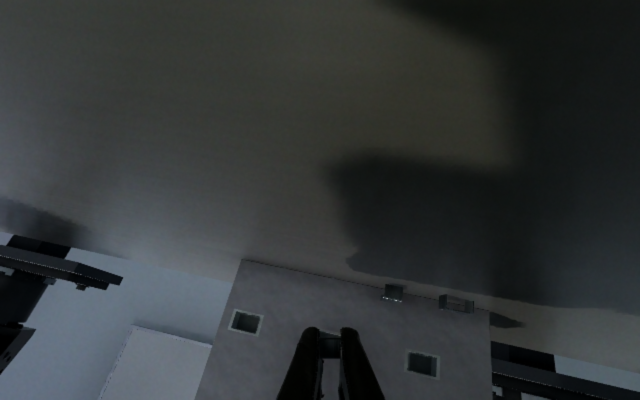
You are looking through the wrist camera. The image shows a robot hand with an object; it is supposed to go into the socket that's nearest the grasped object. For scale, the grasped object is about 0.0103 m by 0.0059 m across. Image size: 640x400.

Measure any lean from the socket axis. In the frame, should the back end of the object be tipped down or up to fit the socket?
up
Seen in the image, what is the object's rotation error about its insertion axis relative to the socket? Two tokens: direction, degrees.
anticlockwise 12
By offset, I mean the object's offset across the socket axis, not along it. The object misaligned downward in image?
Yes
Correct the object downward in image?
No
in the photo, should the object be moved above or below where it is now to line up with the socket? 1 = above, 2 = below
1
